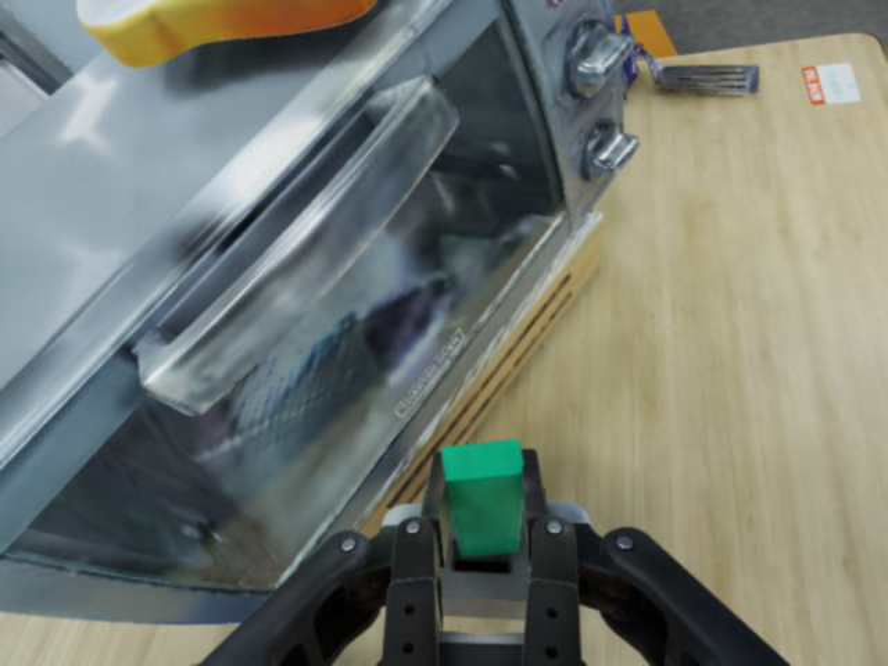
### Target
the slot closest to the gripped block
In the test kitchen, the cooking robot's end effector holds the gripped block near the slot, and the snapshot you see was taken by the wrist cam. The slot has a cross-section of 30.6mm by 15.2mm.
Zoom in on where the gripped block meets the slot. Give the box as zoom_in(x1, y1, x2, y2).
zoom_in(400, 420, 560, 580)
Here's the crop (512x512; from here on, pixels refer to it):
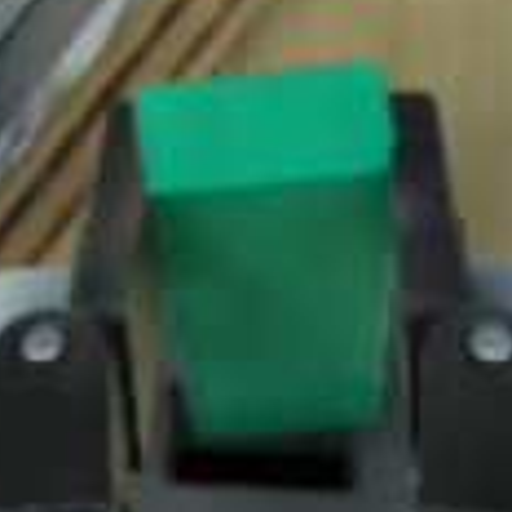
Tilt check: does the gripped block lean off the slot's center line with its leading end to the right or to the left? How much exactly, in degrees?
Right, 1.6 deg
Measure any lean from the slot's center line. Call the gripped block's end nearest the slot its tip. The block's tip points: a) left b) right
b
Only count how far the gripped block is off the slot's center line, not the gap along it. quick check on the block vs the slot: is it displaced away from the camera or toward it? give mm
away from the camera, 6.9 mm
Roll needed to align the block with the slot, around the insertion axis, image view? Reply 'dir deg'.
cw 7.4
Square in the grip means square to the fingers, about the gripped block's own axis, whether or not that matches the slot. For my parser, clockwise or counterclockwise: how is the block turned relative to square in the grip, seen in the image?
counterclockwise
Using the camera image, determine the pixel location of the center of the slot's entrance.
[260, 434]
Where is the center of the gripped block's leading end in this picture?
[281, 386]
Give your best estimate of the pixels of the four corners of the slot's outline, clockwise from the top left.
[166, 380], [355, 388], [359, 492], [161, 482]
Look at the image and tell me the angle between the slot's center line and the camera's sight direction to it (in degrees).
15.5 deg
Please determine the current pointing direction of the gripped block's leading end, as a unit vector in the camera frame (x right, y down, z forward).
[0.09, 0.67, 0.74]
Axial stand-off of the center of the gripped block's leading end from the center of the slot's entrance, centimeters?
0.15 cm
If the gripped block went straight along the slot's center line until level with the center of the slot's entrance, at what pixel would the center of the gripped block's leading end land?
[281, 389]
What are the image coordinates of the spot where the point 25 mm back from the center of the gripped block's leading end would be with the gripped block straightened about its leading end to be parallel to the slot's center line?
[282, 331]
